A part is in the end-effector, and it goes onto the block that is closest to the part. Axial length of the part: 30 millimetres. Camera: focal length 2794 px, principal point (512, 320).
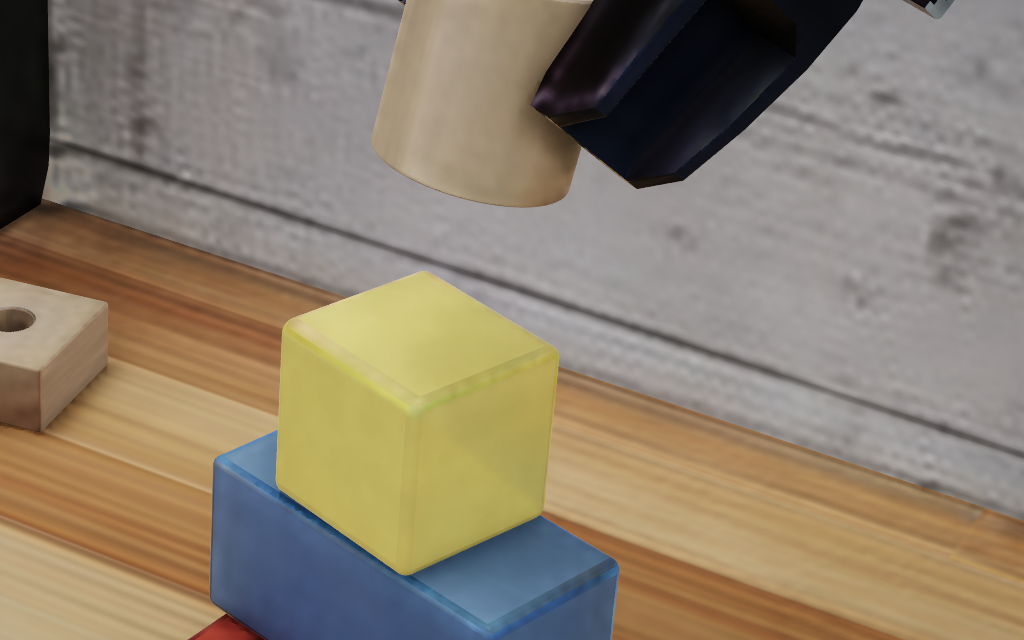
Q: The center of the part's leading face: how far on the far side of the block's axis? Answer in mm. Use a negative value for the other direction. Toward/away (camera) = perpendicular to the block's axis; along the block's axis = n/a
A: -6.0
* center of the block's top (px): (421, 332)
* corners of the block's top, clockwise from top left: (279, 318), (426, 264), (563, 346), (415, 406)
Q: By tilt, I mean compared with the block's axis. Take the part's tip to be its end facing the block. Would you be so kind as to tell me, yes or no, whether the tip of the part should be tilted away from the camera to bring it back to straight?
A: Yes
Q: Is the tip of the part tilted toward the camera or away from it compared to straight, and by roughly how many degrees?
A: Toward the camera, 6°
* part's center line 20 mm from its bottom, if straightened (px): (480, 32)
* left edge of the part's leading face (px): (370, 141)
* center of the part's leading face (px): (470, 165)
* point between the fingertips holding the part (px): (503, 80)
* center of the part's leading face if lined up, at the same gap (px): (435, 143)
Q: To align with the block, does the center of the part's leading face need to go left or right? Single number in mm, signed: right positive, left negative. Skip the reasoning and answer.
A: -5.1
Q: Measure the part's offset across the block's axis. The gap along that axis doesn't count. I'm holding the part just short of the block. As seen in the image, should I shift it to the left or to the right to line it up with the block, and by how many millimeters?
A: To the left, 5.1 mm
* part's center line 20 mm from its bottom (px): (506, 30)
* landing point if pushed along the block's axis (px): (455, 355)
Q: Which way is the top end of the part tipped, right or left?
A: It's tipped right.
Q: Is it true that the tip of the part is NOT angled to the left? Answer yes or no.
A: no
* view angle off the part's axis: 71 degrees
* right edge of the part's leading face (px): (568, 190)
